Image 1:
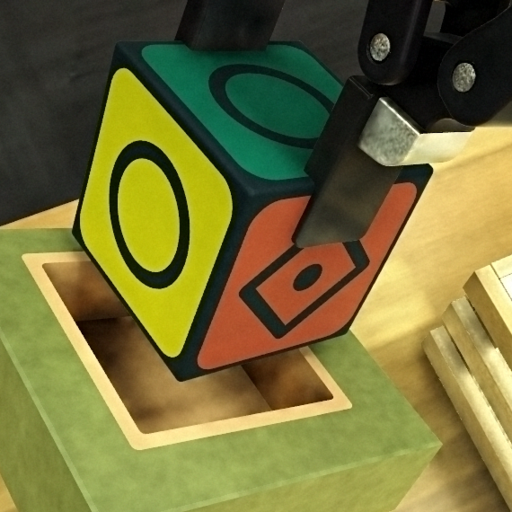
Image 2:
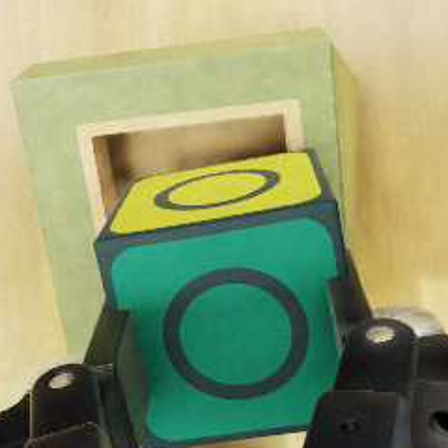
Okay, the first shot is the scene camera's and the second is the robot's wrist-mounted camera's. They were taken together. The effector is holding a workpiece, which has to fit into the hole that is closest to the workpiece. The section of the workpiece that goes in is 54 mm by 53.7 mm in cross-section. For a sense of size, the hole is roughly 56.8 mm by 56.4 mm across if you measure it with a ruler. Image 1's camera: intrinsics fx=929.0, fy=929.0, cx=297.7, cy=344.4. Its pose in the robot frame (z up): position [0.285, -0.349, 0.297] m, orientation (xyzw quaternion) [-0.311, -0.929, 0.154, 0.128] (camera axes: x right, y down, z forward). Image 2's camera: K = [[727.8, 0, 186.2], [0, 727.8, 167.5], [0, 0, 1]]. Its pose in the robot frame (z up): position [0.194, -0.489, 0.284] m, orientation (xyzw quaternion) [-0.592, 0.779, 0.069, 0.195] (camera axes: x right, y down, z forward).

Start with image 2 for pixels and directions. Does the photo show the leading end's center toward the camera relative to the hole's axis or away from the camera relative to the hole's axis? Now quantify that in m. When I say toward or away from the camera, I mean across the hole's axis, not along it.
Away, 0.008 m

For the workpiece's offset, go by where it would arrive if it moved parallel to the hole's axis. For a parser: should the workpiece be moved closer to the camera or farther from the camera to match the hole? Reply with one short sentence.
It should be moved closer to the camera.

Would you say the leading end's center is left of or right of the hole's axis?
Right

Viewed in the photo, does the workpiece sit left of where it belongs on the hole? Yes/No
No

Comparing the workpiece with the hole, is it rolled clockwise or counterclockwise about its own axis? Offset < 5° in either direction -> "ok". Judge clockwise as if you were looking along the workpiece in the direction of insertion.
ok

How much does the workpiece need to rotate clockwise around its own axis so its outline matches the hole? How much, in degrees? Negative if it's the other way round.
3.9

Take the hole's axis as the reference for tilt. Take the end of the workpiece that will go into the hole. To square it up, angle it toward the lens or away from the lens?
Toward the lens

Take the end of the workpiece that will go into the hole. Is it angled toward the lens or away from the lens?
Away from the lens
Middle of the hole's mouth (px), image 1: (190, 331)
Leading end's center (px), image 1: (211, 285)
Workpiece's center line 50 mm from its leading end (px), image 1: (272, 120)
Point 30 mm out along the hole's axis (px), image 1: (233, 236)
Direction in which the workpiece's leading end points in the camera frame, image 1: [-0.33, 0.69, 0.64]
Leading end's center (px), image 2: (237, 250)
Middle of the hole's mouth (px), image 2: (200, 215)
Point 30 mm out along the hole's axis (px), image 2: (196, 260)
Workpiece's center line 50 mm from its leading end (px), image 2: (233, 325)
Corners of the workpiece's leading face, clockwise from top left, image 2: (129, 178), (315, 146), (344, 319), (166, 345)
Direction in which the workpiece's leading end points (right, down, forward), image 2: [0.09, -0.23, 0.97]
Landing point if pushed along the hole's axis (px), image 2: (237, 241)
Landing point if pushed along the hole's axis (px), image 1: (203, 302)
